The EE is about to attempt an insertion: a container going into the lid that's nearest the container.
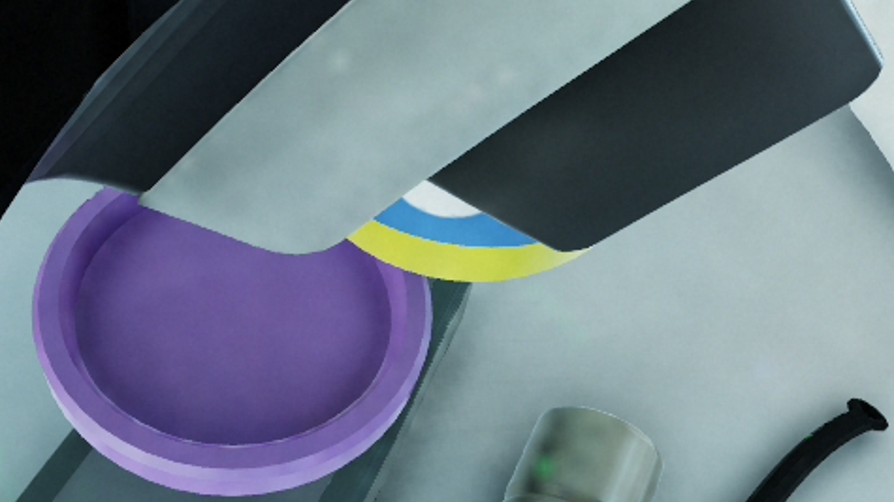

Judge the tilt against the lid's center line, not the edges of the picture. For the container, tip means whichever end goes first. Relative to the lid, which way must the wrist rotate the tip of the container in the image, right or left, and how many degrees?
Left, 5 degrees
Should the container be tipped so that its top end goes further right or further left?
right
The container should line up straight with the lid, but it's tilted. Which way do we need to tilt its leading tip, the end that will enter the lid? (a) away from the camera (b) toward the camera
b
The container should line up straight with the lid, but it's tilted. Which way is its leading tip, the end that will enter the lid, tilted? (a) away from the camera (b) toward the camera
a
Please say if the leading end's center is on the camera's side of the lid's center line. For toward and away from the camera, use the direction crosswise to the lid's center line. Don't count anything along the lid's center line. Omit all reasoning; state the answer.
No
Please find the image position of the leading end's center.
(461,141)
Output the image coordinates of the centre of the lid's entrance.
(234,289)
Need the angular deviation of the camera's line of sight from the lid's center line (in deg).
34 degrees
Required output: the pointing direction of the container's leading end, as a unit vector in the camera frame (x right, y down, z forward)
[0.03, 0.51, 0.86]
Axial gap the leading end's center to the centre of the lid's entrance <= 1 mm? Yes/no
No
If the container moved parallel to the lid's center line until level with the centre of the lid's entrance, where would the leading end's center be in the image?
(425,264)
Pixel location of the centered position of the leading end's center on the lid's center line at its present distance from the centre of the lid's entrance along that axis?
(228,165)
